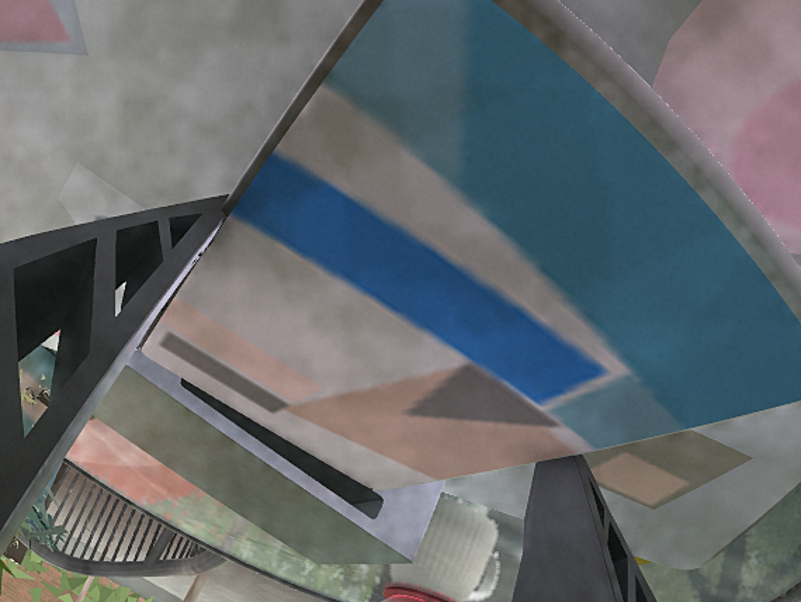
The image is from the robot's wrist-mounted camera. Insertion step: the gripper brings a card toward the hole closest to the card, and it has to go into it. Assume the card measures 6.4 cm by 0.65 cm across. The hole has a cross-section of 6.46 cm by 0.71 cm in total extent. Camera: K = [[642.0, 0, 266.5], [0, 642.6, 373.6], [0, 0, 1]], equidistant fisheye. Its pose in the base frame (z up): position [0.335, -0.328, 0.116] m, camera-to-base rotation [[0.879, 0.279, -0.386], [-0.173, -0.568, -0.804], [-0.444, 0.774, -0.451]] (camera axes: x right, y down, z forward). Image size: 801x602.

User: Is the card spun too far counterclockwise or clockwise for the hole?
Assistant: Counterclockwise

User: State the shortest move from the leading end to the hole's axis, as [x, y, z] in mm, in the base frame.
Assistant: [11.3, -9.5, -5.1]

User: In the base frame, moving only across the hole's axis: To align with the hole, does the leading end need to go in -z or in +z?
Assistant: -z

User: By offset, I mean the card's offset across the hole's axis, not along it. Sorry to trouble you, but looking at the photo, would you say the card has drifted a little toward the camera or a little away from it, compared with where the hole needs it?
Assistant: toward

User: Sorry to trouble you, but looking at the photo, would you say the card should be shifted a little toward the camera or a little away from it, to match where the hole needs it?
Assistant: away

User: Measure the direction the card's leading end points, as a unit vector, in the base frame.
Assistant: [-0.60, -0.80, -0.06]

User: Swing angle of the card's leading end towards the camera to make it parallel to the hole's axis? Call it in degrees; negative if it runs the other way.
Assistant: 5

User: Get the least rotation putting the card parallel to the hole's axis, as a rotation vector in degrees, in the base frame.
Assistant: [-3, 2, -3]
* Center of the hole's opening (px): [288, 445]
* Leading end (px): [265, 413]
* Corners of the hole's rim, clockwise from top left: [192, 361], [385, 499], [375, 521], [178, 383]
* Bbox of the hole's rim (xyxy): [178, 361, 385, 521]
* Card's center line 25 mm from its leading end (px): [314, 389]
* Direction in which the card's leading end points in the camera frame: [-0.36, 0.24, 0.90]
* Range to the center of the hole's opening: 16.4 cm
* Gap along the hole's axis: 18.9 mm
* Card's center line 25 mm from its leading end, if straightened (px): [323, 386]
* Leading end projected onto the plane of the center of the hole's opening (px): [232, 429]
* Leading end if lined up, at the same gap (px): [326, 432]
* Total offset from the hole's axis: 15.6 mm
